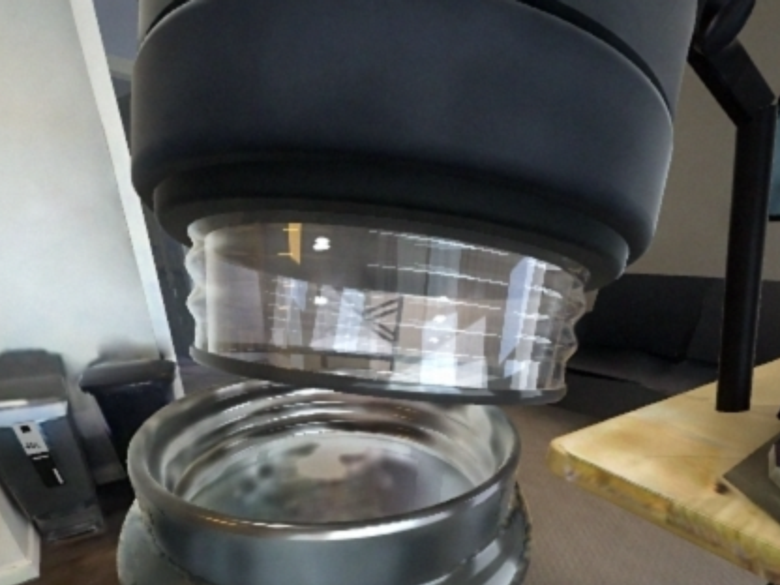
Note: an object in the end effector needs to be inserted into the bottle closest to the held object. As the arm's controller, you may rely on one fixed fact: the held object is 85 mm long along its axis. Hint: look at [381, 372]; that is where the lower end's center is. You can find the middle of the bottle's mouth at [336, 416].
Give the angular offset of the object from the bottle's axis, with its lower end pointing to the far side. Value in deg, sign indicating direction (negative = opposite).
-11
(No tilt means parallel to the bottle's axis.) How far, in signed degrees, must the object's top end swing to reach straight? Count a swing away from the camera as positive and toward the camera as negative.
-11°
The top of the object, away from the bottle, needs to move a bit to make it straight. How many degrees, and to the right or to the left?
5° to the left
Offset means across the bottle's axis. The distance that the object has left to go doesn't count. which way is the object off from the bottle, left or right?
right
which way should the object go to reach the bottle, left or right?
left
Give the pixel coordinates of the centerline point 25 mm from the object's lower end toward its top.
[396, 231]
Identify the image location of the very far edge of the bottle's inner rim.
[342, 369]
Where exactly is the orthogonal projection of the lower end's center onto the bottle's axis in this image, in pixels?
[334, 372]
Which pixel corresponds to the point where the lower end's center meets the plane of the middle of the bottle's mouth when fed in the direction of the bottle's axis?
[380, 415]
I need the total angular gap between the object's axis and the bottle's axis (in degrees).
12
